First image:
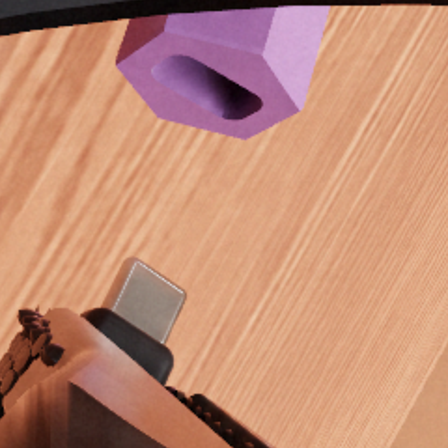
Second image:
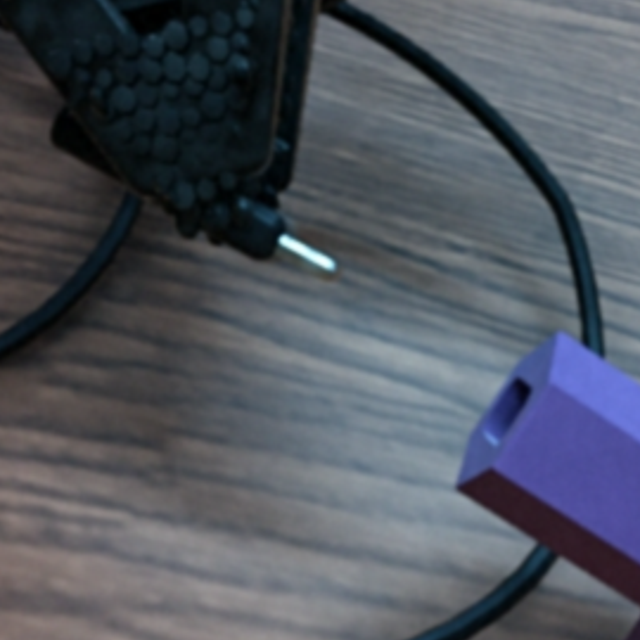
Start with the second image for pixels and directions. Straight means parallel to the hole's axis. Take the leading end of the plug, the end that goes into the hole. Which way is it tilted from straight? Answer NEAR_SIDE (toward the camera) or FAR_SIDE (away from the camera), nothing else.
NEAR_SIDE
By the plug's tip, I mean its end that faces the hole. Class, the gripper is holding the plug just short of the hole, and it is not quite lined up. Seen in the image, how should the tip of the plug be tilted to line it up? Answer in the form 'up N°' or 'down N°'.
down 4°
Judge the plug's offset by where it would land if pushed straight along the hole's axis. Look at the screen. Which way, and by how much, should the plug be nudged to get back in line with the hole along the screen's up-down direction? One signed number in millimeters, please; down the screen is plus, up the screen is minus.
+2.2 mm
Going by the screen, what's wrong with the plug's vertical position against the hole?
It's high
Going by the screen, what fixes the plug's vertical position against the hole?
Bring it lower
